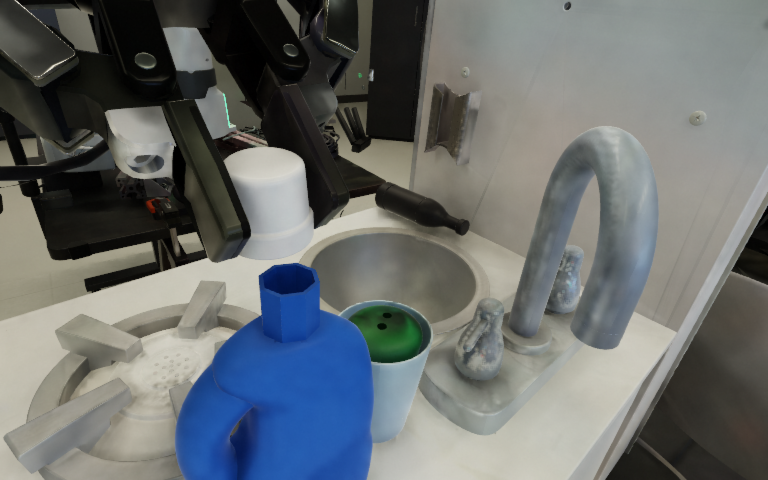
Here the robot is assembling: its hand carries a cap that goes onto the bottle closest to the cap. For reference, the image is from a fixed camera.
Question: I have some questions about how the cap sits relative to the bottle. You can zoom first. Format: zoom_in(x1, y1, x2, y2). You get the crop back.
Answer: zoom_in(150, 60, 430, 340)
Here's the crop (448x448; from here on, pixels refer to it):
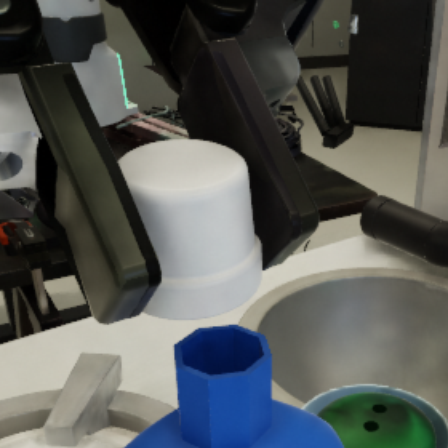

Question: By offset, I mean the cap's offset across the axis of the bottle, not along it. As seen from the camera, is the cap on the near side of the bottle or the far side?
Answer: near

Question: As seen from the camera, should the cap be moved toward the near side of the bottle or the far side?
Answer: far

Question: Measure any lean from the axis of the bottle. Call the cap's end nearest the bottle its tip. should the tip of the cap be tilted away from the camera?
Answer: no

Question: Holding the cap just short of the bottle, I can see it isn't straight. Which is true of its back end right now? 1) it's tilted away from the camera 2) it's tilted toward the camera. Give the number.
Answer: 2
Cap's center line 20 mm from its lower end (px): (182, 179)
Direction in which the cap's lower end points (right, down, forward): [-0.08, 0.81, 0.58]
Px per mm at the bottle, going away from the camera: 2.8
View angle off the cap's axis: 55°
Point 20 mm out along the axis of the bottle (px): (218, 263)
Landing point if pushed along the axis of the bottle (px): (197, 365)
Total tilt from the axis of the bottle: 7°
